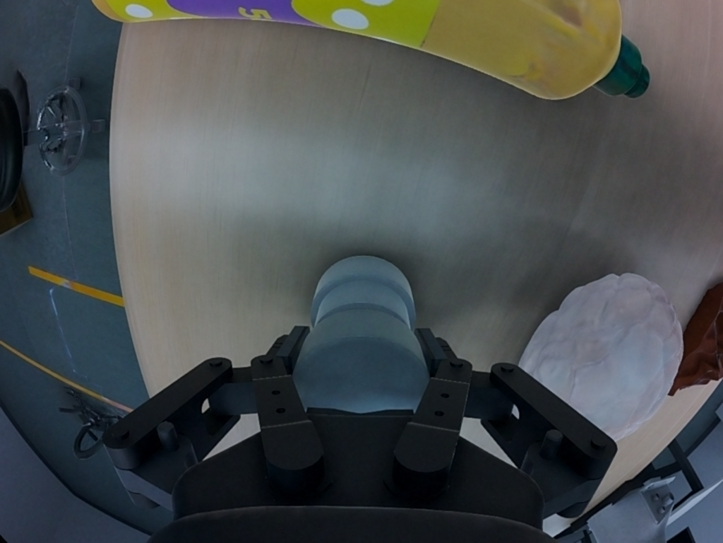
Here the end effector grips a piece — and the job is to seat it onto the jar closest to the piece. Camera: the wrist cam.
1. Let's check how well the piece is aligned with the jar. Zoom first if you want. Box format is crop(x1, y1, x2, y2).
crop(280, 260, 460, 440)
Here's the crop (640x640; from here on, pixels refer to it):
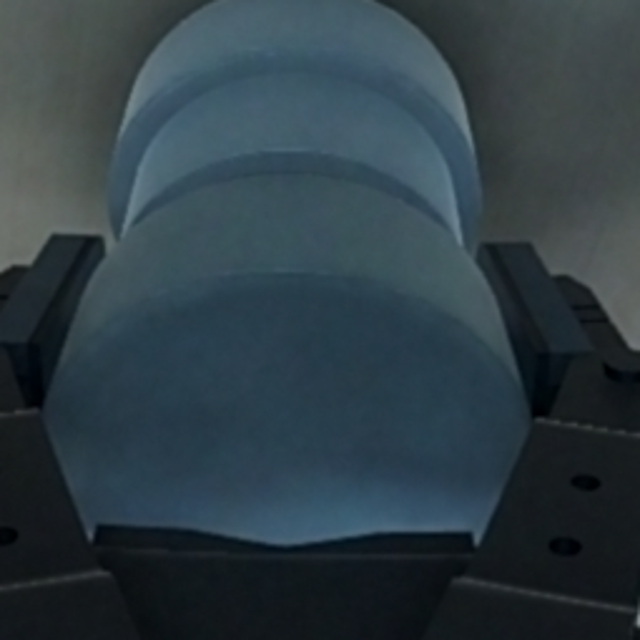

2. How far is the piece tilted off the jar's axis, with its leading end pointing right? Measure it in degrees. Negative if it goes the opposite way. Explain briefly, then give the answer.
Leading end at (288, 374)
20 mm back along its center line: (286, 475)
If it were straight, that would be at (283, 497)
The difference has a component of 1.8 px right
At about 9.32 px/mm, that's 1.8 / 9.32 = 0.2 mm
Its tail end leans asin(0.2 / 20) = 1° that way, so its leading end points left
=> -1

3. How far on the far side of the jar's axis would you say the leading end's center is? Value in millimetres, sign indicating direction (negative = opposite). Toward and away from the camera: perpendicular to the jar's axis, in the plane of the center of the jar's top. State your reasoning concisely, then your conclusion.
Leading end at (288, 374), jar at (290, 300)
Gap along the axis ≈ 6.8 mm
Pushed straight on, it lands at (289, 337)
Its miss has a component of 36.6 px away from the camera
Scale that way ≈ 6.08 px/mm
Offset = 36.6 / 6.08 = 6.0 mm
=> 6.0

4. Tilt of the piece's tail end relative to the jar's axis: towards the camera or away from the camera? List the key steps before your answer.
If it were straight, the piece would be seen about 43° from end-on
It's seen about 33° from end-on
Its tail end leans 43 - 33 = 10° towards the camera, so its leading end points away from the camera
=> Towards
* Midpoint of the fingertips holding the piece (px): (290, 314)
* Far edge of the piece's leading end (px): (281, 537)
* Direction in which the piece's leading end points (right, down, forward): [0.01, -0.29, 0.96]
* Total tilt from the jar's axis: 10°
